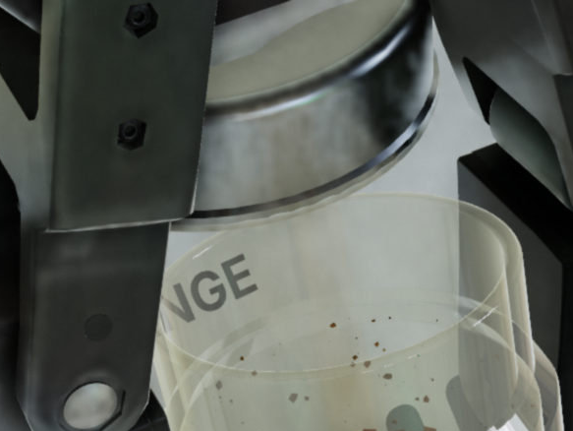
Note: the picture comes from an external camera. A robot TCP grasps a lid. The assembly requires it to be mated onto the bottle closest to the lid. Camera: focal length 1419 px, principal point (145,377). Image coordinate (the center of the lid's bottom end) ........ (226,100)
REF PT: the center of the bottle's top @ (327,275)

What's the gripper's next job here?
Swing the lid's tail end 4° left and 14° away from the camera, pivoting on its leading end. Shift the lid 6.7 mm right and 19.2 mm toward the camera. Then slide it straight on.
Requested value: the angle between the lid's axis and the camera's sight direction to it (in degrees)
56°
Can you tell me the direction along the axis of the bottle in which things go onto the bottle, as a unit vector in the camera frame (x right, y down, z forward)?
[0.23, 0.84, 0.50]
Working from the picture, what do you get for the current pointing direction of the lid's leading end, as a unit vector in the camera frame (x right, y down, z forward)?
[0.15, 0.70, 0.70]
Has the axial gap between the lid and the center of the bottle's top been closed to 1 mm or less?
no
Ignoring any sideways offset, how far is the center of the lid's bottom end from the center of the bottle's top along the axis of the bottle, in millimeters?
13.8 mm
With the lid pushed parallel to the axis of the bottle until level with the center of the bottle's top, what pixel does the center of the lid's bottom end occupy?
(250,213)
